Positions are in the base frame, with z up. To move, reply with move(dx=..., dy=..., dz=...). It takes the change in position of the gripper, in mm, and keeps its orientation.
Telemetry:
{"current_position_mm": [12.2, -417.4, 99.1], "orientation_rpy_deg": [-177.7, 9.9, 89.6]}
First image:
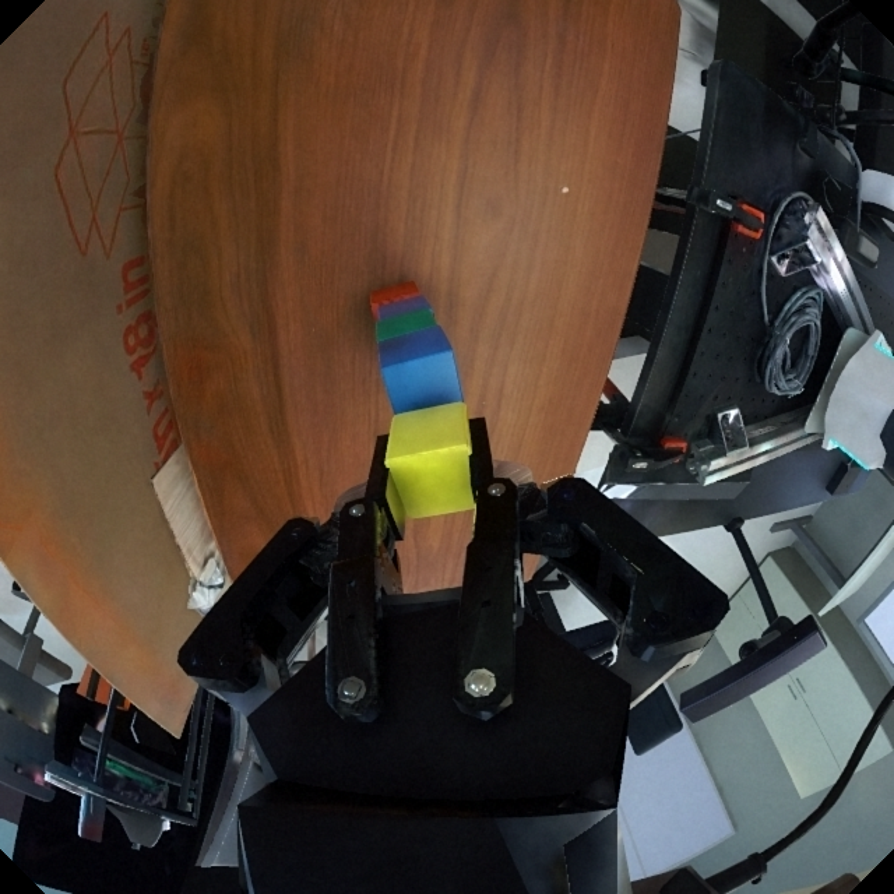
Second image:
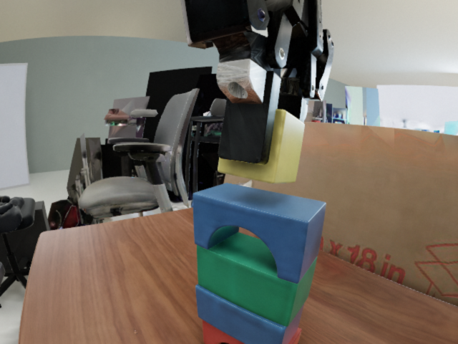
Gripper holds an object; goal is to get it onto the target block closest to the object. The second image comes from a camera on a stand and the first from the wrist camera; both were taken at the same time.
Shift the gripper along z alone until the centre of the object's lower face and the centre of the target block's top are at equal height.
move(dx=0.0, dy=0.0, dz=-9.6)
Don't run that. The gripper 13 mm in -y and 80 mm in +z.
move(dx=0.0, dy=-13.0, dz=80.0)
